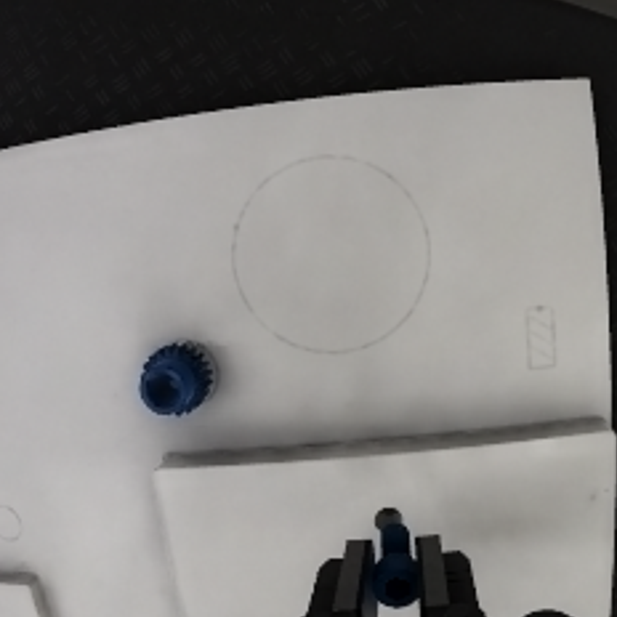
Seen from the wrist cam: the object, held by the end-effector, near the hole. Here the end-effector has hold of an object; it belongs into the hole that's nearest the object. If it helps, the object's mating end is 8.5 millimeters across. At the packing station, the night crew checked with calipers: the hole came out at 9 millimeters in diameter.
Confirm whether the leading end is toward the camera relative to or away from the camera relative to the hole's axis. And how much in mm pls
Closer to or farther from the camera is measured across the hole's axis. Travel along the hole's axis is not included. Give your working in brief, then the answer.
Leading end at (395, 533), hole at (388, 520)
Gap along the axis ≈ 17.8 mm
Pushed straight in, it lands at (394, 509)
Its miss has a component of 11.5 px toward the camera
Scale that way ≈ 2.81 px/mm
Offset = 11.5 / 2.81 = 4.1 mm
=> toward, 4.1 mm
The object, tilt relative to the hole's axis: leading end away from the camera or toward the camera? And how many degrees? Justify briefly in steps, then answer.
If it were straight, the object would be seen about 26° from end-on
It's seen about 31° from end-on
Its tail end leans 31 - 26 = 5° away from the camera, so its leading end points toward the camera
=> toward, 5°
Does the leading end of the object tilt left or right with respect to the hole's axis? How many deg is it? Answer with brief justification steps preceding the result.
Leading end at (395, 533)
20 mm back along its center line: (396, 571)
If it were straight, that would be at (396, 566)
The difference has a component of 0.4 px right
At about 3.74 px/mm, that's 0.4 / 3.74 = 0.1 mm
Its tail end leans asin(0.1 / 20) = 0° that way
=> 0°
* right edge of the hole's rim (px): (402, 520)
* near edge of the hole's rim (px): (388, 508)
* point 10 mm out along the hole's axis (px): (388, 534)
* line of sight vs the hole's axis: 25°
